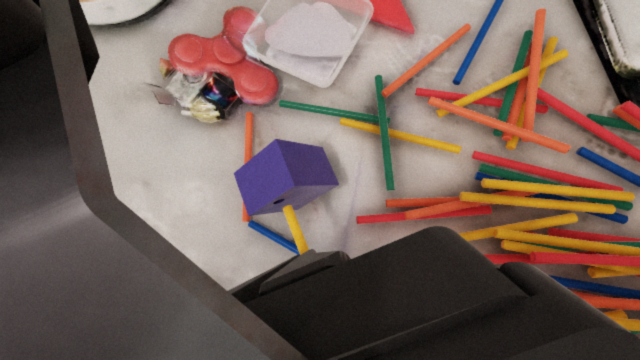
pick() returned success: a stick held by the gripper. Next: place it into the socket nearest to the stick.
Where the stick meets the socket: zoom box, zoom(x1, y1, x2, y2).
zoom(230, 170, 330, 270)
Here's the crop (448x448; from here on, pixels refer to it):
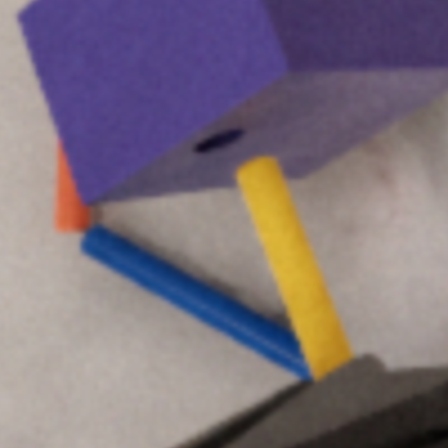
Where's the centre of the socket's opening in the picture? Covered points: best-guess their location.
[219, 140]
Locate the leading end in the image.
[255, 164]
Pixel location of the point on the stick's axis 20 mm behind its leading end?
[320, 331]
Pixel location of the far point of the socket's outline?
[222, 146]
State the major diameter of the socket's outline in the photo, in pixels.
54 px
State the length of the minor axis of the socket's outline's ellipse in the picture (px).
13 px
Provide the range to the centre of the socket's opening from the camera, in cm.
15.2 cm
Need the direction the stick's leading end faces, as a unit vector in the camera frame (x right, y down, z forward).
[-0.38, -0.86, 0.33]
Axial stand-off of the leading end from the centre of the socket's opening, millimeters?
4.5 mm
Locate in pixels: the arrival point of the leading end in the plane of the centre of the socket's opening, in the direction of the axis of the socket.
[240, 127]
